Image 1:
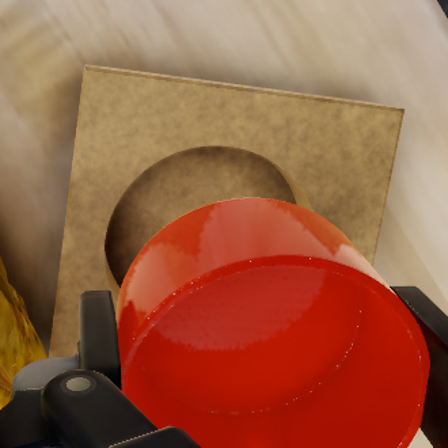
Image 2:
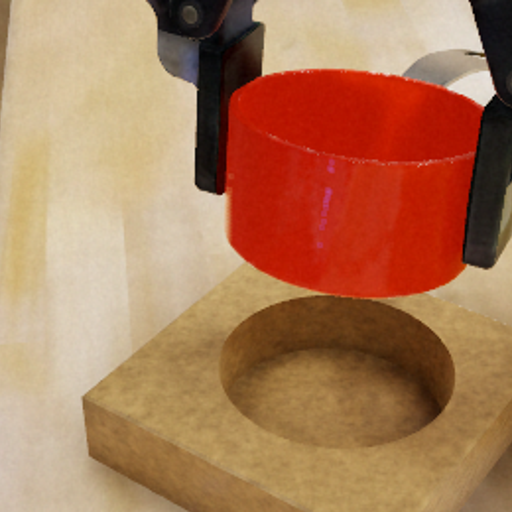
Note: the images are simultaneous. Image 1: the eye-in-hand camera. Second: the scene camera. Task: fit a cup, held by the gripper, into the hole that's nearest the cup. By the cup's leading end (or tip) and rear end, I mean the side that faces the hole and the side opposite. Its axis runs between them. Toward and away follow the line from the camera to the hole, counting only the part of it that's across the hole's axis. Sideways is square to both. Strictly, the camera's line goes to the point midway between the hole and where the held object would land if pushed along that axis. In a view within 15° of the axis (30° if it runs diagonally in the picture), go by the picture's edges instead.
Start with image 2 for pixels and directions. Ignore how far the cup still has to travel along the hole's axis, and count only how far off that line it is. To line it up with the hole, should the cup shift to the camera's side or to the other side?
the camera's side
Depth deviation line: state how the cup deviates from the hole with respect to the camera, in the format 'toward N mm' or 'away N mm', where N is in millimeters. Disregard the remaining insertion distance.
away 4.0 mm
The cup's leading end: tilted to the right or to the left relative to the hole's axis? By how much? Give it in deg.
4° left
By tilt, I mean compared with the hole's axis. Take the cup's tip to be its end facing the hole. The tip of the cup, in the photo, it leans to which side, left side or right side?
left
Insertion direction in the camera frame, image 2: [0.02, 0.74, 0.67]
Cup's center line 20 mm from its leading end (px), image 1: [259, 360]
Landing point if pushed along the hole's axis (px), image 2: [336, 356]
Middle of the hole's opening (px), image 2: [335, 366]
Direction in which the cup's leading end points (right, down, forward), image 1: [-0.03, -0.35, 0.94]
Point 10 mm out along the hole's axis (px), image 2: [338, 336]
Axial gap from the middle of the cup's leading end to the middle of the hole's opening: 3.65 cm
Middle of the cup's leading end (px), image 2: [345, 242]
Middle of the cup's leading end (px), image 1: [242, 311]
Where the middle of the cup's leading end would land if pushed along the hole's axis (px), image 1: [217, 265]
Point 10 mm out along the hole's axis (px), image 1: [218, 263]
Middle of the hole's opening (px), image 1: [212, 252]
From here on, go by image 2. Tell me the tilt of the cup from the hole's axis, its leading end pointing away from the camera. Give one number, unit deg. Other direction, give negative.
-9
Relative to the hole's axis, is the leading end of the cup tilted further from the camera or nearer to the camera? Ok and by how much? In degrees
9° nearer
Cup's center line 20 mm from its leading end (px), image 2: [357, 165]
